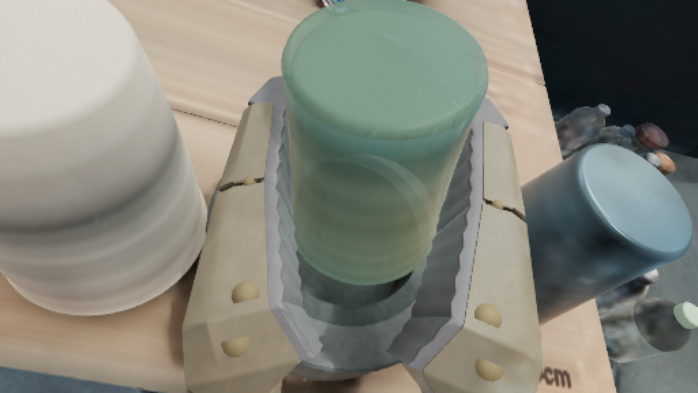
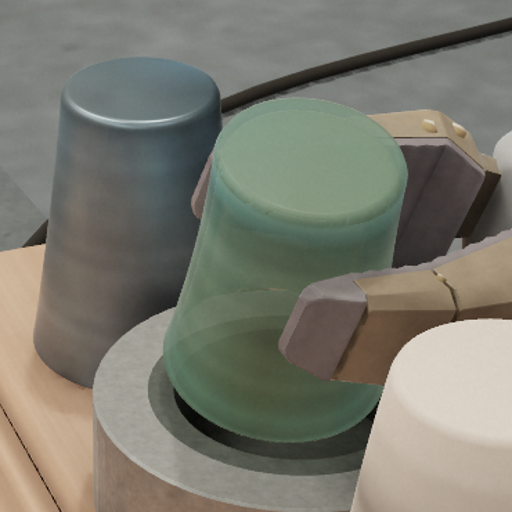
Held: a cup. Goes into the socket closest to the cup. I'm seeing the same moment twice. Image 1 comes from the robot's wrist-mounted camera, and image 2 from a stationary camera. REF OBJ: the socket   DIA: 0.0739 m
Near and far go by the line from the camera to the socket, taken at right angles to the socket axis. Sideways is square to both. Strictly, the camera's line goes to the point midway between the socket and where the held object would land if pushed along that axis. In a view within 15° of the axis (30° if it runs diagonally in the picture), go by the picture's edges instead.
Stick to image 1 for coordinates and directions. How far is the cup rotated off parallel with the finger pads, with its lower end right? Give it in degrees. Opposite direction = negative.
1

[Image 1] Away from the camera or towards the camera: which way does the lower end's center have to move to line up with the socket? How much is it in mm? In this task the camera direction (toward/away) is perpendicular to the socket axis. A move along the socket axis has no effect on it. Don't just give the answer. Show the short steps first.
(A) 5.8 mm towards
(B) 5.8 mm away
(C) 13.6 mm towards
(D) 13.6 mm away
Image 1: lower end at x=363, y=211, socket at x=347, y=226
Image 2: lower end at x=273, y=361, socket at x=291, y=391
Let g be the gap along the axis, d the offset away from image 1's camera, and s the offset to the right in image 1
s ≈ 2.3 mm
In image 1 it looks 9.8 mm out along the axis: 0.5 g + 0.87 d - 0.01 s = 9.8
In image 2 it looks 9.0 mm out along the axis: 0.83 g - 0.03 d + 0.55 s = 9.0
Solving: g = 9.5 mm, d = 5.8 mm
So: A

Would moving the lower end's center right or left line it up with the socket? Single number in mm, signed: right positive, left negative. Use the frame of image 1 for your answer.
-2.3
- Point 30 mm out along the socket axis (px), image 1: x=367, y=195
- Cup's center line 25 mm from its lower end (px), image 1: x=367, y=180
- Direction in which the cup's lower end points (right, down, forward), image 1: [-0.04, 0.53, 0.85]
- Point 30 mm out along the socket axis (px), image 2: x=295, y=309
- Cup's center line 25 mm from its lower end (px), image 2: x=284, y=303
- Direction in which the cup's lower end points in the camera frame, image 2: [-0.06, 0.74, 0.67]
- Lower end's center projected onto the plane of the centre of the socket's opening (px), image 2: x=272, y=386
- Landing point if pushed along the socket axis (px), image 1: x=357, y=220

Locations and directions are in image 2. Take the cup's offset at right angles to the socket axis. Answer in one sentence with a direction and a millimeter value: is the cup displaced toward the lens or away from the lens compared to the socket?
It is displaced 2.1 mm away from the lens.

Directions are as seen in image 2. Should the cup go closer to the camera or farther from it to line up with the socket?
Closer
